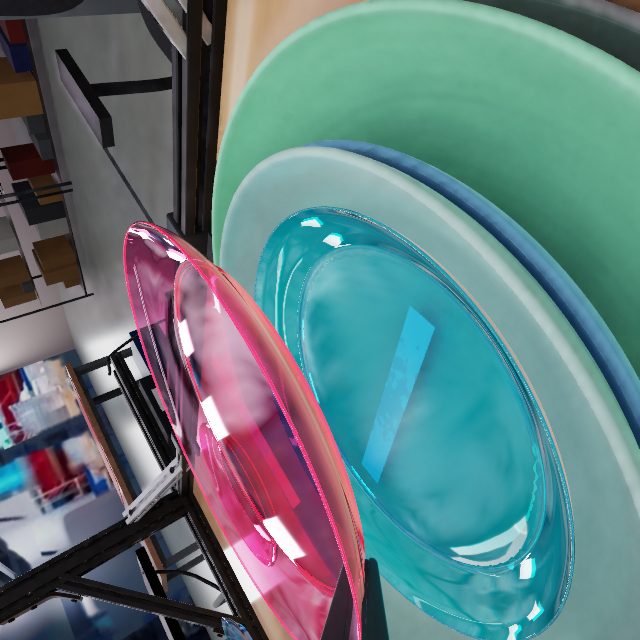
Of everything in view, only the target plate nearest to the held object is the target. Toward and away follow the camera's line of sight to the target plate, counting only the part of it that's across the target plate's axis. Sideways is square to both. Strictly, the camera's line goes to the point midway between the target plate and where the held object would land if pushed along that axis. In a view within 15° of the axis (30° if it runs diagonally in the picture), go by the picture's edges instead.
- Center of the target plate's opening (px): (353, 444)
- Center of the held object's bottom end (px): (253, 426)
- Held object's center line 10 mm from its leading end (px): (228, 439)
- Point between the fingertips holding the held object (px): (362, 570)
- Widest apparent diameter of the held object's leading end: 380 px
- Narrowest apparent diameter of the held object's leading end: 108 px
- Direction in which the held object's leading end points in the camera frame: [0.81, -0.36, 0.46]

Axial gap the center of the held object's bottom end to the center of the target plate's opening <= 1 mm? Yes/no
No
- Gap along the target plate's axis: 24.3 mm
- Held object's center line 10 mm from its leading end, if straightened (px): (228, 439)
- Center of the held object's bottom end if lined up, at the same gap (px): (295, 479)
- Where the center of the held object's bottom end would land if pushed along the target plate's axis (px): (308, 398)

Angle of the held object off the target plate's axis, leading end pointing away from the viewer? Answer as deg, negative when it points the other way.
-1.5

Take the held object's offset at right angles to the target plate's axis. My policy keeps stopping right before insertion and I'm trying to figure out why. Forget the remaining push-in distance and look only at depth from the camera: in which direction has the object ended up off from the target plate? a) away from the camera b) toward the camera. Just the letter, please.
a

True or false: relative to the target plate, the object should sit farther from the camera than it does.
False

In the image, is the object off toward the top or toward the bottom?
Top

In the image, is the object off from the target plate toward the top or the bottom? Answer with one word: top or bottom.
top
